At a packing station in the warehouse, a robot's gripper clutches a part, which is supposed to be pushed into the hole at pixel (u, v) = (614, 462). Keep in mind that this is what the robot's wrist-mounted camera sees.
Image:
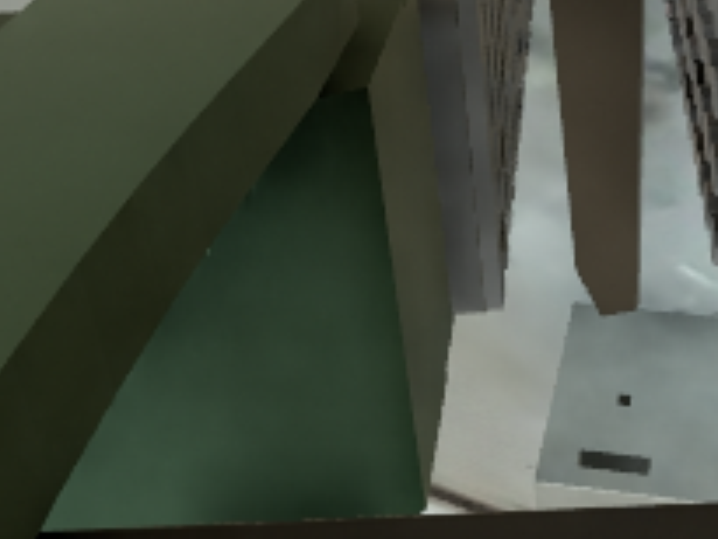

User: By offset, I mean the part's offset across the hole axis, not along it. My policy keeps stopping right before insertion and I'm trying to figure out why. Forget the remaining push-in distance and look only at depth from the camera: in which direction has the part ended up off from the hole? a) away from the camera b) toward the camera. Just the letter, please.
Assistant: a
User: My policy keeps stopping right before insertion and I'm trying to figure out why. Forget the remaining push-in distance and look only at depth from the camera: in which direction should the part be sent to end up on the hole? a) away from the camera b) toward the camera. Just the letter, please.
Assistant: b
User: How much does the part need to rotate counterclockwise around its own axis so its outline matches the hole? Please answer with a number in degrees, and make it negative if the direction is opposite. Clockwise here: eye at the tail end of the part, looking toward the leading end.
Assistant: 11
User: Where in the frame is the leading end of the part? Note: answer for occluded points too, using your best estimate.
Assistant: [607, 314]
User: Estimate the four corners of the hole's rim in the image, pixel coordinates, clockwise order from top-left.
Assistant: [580, 449], [651, 457], [648, 475], [576, 466]
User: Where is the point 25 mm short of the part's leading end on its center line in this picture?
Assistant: [603, 205]
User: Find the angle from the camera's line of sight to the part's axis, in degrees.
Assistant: 39 degrees
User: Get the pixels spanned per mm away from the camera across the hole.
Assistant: 5.4
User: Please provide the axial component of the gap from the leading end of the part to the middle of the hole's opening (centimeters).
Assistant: 2.70 cm
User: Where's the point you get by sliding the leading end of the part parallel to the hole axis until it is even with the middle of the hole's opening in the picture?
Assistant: [611, 410]
